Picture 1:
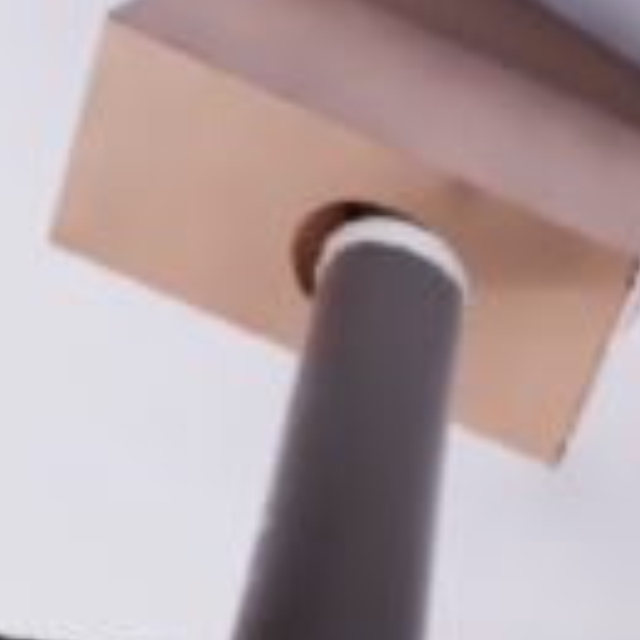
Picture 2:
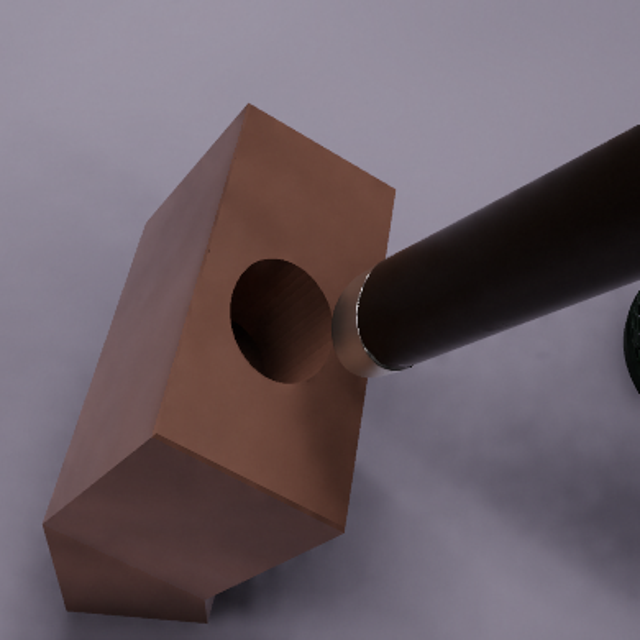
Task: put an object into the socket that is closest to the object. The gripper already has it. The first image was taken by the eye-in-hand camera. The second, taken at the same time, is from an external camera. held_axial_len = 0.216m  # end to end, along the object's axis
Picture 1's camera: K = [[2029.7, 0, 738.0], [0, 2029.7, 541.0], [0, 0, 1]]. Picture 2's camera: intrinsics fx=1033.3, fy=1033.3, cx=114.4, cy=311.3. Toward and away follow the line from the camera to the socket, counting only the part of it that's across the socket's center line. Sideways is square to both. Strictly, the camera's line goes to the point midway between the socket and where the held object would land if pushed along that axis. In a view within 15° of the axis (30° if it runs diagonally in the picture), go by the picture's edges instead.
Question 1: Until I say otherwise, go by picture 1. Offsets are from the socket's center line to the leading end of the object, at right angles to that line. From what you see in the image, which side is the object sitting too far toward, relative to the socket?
The right
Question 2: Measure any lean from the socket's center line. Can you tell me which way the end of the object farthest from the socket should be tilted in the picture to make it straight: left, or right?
Left
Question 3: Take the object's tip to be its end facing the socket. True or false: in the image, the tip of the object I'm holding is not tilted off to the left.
False
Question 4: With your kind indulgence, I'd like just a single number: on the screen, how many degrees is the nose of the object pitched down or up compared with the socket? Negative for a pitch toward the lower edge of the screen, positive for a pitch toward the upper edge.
+5°
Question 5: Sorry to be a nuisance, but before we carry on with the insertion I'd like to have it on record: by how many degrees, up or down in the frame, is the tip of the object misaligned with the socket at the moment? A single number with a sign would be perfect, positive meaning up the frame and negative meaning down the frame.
+5°
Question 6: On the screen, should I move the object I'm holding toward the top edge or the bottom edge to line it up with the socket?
bottom
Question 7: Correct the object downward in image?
Yes
